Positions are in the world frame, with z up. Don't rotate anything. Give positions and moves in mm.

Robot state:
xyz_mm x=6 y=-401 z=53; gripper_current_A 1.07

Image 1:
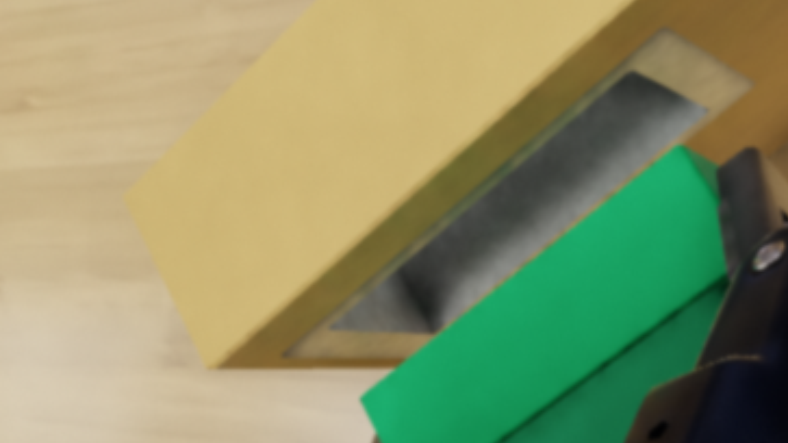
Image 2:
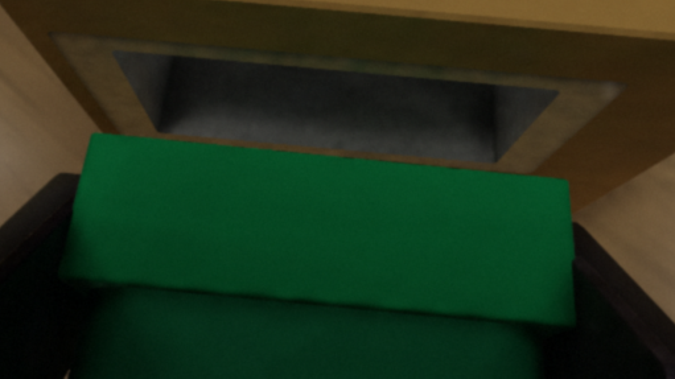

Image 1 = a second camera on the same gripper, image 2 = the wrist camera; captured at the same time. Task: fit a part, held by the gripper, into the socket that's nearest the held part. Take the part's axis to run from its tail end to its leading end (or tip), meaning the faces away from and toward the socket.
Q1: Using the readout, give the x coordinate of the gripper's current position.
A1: 6 mm
